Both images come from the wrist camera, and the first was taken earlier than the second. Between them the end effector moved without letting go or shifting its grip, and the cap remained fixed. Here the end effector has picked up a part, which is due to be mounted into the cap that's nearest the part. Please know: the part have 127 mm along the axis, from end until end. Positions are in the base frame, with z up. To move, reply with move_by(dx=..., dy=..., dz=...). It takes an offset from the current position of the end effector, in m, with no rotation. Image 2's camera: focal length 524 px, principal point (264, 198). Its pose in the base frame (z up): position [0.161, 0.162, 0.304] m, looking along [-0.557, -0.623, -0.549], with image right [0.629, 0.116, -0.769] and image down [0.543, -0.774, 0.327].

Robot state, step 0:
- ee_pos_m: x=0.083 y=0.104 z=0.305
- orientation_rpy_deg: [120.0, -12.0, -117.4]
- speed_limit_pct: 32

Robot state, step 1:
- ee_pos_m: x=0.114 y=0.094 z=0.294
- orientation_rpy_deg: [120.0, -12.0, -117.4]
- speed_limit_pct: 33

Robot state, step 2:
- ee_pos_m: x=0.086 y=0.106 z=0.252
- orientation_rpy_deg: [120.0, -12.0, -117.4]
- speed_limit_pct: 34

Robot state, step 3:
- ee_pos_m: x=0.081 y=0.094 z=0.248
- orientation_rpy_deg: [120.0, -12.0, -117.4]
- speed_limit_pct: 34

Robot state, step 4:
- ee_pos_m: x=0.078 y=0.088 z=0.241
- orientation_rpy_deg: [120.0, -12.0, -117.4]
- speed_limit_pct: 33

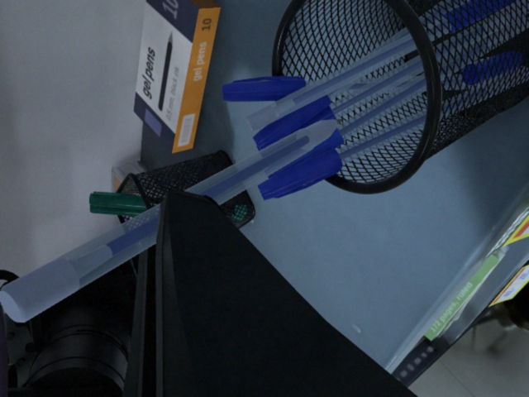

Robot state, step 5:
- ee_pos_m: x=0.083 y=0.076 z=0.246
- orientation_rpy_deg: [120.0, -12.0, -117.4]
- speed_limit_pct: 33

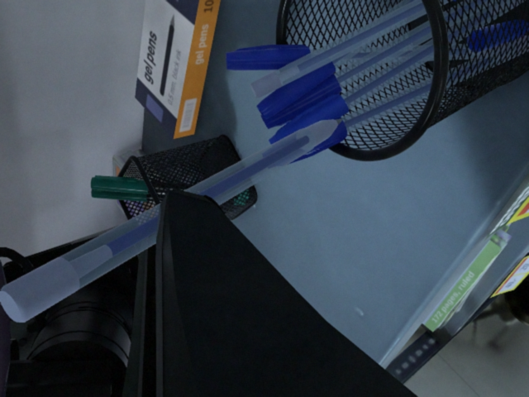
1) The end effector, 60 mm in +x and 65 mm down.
move_by(dx=0.060, dy=0.000, dz=-0.065)
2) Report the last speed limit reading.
33%
